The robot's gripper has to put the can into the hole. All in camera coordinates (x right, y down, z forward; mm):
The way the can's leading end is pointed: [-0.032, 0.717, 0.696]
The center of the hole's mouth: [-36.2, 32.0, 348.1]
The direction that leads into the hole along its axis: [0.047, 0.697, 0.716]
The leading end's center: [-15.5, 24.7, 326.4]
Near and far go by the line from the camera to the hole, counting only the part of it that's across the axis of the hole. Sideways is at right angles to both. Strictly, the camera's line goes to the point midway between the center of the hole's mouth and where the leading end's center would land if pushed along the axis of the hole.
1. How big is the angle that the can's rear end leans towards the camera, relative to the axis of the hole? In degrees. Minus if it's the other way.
-1
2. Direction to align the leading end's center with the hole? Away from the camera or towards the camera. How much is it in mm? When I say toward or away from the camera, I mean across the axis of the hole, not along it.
Away, 14 mm
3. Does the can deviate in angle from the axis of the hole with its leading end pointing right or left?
Left
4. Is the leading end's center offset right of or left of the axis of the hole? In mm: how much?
Right, 19 mm
